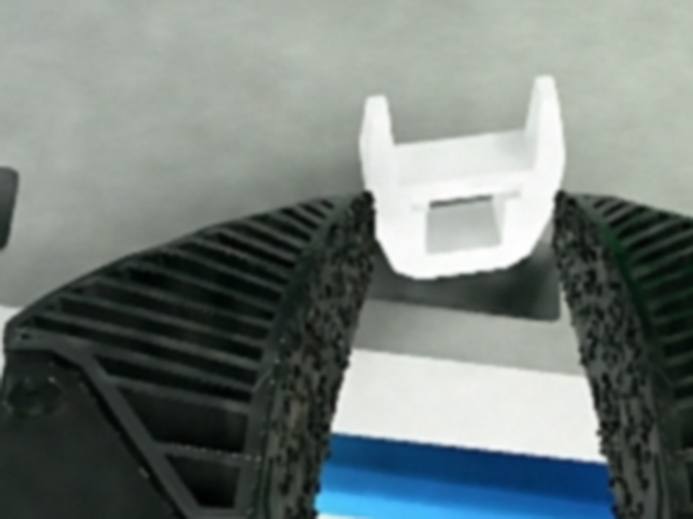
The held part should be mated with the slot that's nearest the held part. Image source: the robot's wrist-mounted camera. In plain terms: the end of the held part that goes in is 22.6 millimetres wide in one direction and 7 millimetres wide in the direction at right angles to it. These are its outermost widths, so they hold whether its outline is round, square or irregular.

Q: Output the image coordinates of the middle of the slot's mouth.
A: (454, 269)
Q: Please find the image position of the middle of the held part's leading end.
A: (458, 252)
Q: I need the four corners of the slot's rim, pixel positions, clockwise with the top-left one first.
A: (349, 214), (560, 243), (560, 323), (343, 296)
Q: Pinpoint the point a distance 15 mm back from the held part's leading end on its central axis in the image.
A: (461, 183)
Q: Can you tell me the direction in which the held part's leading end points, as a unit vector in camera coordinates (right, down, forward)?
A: [-0.07, 0.54, 0.84]
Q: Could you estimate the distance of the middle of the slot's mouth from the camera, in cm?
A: 23.5 cm
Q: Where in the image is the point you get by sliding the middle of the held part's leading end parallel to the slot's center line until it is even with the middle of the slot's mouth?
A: (451, 270)
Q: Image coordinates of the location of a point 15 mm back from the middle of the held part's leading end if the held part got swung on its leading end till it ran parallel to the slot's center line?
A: (486, 187)
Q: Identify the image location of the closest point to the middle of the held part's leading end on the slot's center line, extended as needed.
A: (462, 251)
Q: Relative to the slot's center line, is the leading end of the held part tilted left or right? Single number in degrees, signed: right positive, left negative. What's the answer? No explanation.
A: +11
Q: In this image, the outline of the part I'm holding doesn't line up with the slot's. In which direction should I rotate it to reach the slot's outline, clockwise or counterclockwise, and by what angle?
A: Clockwise, 11°.
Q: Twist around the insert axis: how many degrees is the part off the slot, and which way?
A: 11°, counterclockwise
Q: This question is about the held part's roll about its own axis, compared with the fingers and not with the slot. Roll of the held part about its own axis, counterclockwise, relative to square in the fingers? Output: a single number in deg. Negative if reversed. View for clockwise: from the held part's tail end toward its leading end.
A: +10
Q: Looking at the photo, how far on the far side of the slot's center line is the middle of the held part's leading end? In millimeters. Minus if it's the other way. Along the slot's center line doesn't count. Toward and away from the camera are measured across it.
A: -0.4
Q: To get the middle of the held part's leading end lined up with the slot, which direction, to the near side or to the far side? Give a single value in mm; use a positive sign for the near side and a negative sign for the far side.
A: -0.4
